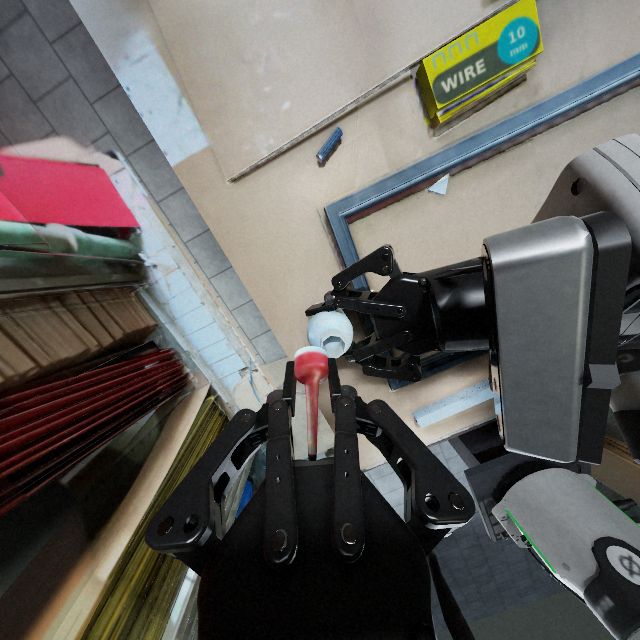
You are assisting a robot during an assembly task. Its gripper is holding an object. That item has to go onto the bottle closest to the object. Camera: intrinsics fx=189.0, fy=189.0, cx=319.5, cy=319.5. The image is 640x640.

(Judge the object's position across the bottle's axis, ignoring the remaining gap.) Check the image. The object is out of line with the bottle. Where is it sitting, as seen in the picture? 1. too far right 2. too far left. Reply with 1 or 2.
2
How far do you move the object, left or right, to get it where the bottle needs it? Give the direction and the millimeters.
21 mm right
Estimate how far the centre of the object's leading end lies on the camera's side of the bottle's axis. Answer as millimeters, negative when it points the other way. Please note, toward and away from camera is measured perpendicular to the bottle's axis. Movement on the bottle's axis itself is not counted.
-3
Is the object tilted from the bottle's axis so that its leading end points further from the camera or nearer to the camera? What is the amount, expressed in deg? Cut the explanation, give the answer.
Nearer, 22.4 degrees
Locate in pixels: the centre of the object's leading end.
(311, 357)
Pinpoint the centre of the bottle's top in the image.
(333, 346)
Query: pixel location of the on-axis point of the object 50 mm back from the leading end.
(312, 415)
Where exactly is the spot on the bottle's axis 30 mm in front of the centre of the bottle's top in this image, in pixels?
(337, 363)
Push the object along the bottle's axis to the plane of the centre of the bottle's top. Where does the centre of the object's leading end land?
(311, 352)
